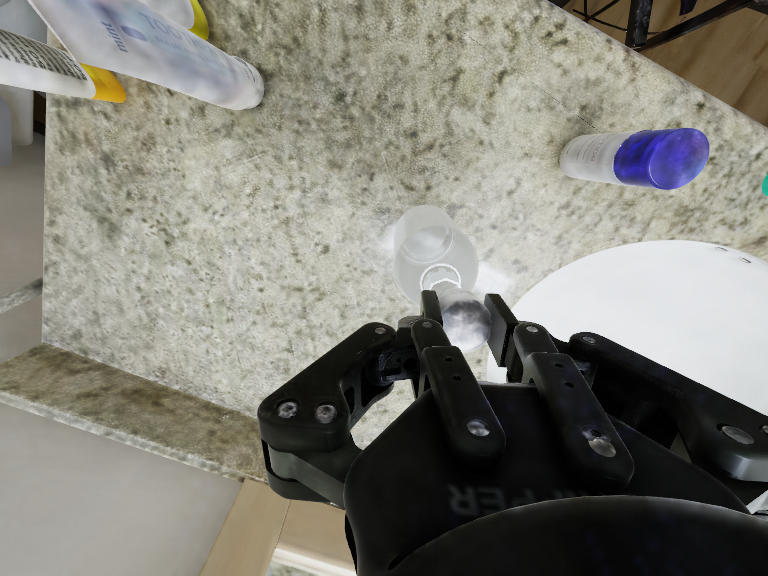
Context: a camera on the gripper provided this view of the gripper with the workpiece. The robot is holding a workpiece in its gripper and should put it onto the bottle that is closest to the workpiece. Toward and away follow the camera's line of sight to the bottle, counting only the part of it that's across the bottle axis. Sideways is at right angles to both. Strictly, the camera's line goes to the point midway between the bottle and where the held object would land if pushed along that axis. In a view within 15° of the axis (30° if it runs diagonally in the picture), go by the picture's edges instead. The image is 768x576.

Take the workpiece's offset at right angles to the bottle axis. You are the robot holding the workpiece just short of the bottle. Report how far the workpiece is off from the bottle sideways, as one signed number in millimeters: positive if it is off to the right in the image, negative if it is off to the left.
+3.0 mm
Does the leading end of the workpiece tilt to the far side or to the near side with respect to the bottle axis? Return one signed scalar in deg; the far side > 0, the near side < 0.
8
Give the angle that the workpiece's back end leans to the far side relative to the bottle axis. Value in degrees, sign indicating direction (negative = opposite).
-8
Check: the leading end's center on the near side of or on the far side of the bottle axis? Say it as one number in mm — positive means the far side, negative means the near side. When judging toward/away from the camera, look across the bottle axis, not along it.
2.6
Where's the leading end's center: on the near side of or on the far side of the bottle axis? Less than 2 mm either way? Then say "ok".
Far side
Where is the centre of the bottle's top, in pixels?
(444, 295)
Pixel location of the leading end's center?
(456, 313)
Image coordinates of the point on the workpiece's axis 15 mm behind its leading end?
(461, 322)
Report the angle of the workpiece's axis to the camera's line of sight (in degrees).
20°
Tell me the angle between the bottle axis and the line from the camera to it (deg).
25°
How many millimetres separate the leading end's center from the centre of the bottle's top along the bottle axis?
20.5 mm
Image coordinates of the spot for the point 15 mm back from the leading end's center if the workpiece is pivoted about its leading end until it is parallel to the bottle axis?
(461, 326)
